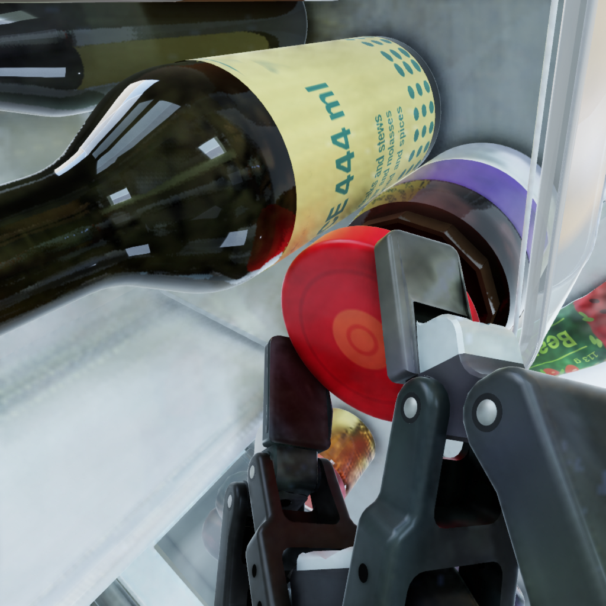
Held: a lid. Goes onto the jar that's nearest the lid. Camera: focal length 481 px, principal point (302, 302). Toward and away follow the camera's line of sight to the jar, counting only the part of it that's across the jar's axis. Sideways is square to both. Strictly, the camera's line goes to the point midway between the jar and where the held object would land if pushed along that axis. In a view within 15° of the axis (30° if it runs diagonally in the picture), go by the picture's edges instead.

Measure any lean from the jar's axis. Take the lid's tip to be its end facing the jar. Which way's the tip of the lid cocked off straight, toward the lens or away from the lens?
Toward
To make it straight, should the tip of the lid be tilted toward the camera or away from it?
The tip should be tilted 4° away from the camera.
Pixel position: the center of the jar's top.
(403, 301)
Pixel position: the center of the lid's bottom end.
(380, 321)
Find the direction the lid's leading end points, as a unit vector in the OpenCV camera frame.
[0.59, -0.48, 0.65]
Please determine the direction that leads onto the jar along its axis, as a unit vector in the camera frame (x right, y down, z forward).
[0.57, -0.44, 0.69]
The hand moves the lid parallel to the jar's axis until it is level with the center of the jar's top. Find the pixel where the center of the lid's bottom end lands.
(401, 300)
